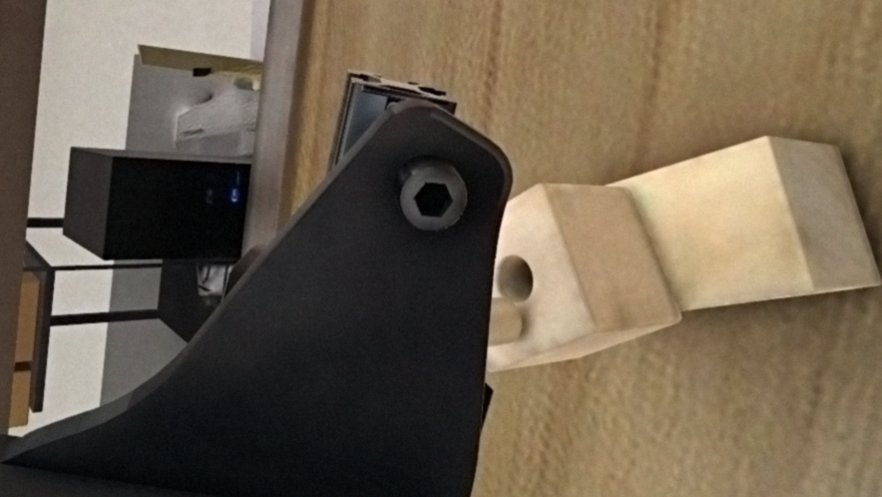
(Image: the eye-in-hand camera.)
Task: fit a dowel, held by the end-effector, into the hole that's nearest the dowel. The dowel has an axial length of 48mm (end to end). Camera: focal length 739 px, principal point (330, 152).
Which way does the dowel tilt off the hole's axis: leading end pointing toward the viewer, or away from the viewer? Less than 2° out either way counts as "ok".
ok
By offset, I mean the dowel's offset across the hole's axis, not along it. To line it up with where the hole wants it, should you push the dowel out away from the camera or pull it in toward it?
Pull in
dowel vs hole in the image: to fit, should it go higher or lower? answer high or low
high
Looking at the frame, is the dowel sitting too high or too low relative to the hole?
Too low
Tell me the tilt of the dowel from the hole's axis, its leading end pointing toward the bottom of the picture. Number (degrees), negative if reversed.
-1
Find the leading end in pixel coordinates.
(505, 320)
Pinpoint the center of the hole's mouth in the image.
(513, 279)
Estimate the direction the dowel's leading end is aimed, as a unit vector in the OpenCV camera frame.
[0.83, 0.04, 0.56]
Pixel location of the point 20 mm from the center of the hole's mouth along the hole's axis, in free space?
(439, 283)
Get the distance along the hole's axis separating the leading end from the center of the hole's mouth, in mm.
1.6
